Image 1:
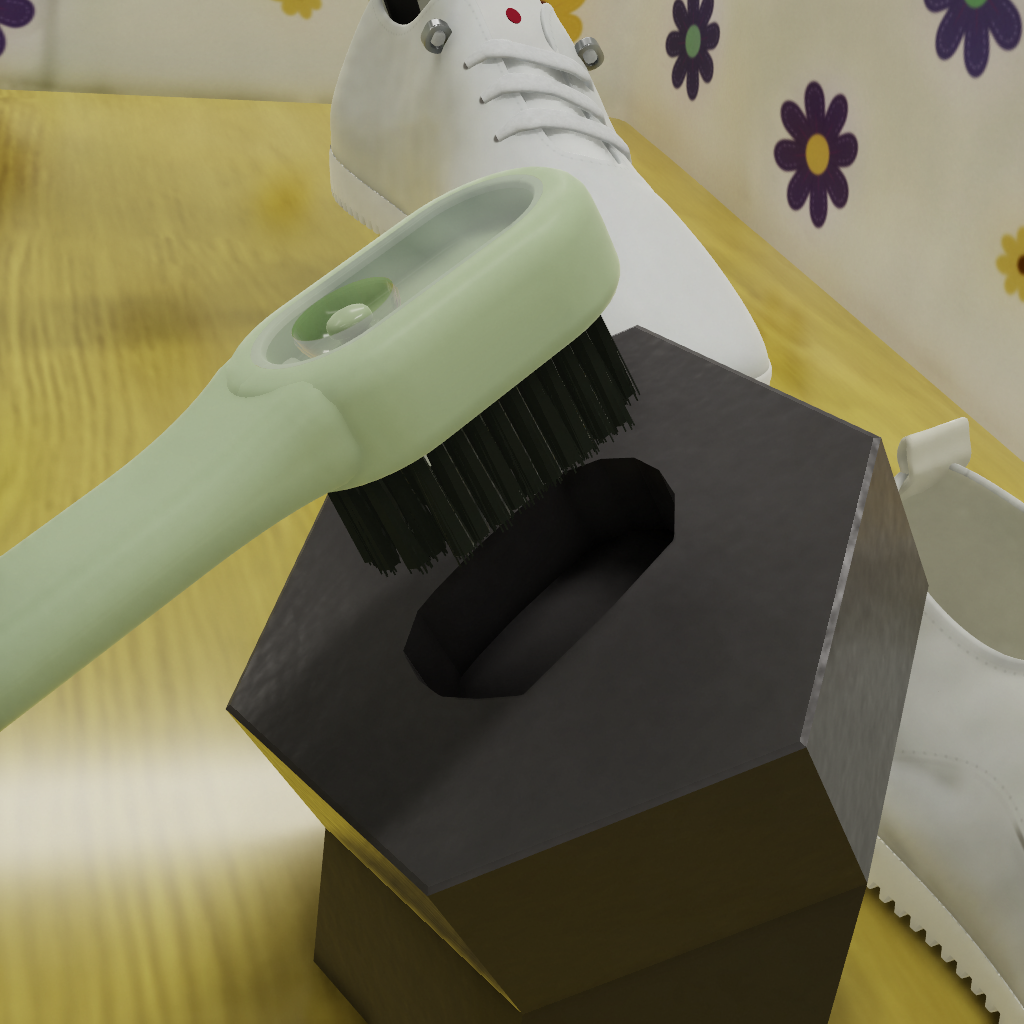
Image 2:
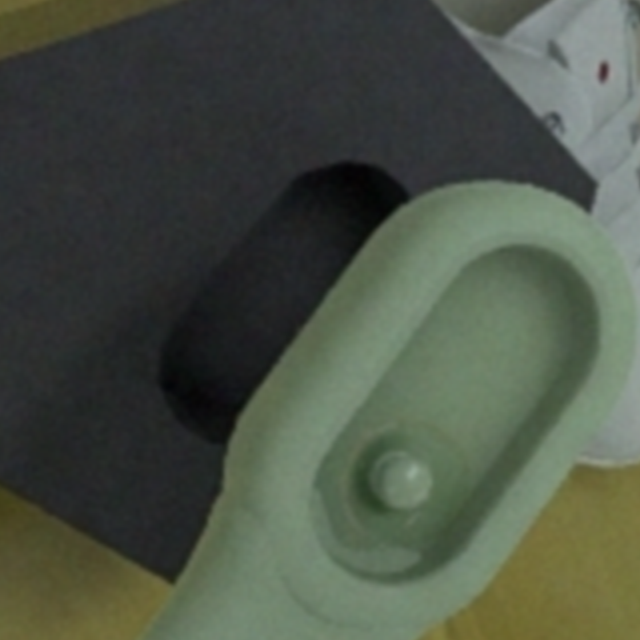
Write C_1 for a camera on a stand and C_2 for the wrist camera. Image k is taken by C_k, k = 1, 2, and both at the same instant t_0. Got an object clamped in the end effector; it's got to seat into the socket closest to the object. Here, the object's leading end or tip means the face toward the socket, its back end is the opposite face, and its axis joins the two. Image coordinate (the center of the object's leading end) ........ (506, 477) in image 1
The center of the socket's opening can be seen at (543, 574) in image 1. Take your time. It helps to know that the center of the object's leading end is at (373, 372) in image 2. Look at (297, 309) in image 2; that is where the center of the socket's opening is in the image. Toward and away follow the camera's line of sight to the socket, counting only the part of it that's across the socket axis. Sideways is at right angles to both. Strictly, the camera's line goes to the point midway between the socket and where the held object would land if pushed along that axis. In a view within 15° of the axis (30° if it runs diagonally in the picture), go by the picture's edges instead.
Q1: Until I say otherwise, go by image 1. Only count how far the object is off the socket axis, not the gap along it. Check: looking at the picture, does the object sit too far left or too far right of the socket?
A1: Too far right

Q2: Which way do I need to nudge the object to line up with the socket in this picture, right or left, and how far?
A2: Left, 3 mm

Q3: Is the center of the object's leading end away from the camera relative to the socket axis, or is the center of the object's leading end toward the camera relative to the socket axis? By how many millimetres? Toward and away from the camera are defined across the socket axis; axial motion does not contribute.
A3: 4 mm toward

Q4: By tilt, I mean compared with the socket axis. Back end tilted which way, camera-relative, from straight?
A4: Away from the camera.

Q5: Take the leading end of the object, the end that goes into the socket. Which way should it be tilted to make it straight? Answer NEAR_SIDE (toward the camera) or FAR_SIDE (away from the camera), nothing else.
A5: FAR_SIDE
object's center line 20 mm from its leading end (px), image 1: (454, 378)
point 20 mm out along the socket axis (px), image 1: (502, 501)
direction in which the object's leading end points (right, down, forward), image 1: [0.41, 0.78, 0.48]
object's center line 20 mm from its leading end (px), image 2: (411, 392)
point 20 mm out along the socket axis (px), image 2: (334, 347)
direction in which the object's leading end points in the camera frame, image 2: [-0.35, -0.20, 0.92]
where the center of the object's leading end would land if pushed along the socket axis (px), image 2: (318, 318)
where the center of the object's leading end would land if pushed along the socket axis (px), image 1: (563, 580)

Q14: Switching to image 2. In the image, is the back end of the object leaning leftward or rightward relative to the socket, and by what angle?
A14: Leftward, 4°

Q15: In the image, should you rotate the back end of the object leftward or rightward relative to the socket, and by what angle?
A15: Rightward, 4°
